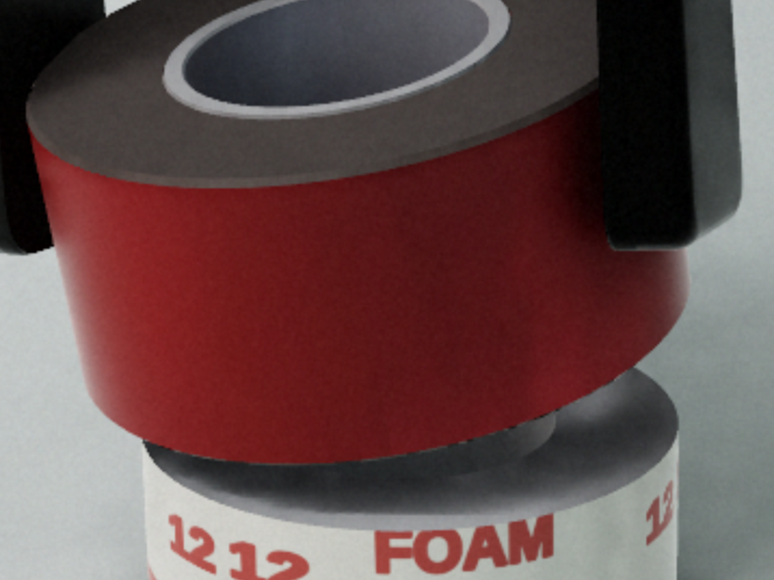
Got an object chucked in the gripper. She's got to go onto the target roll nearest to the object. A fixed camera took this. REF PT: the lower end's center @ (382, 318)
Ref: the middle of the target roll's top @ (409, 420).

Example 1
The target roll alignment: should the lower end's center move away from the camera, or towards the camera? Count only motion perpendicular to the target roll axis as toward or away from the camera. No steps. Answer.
towards

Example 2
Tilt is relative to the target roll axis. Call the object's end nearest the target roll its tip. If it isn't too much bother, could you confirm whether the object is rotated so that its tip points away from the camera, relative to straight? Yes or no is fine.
Yes

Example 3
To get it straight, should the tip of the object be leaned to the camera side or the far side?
Lean it 4° to the camera side.

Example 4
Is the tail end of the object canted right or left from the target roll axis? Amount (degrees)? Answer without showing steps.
8° left

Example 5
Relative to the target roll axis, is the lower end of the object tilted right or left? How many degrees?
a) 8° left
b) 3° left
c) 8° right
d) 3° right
c
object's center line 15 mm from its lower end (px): (354, 159)
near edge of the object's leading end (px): (387, 461)
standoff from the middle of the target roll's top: 7 mm
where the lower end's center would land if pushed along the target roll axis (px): (384, 398)
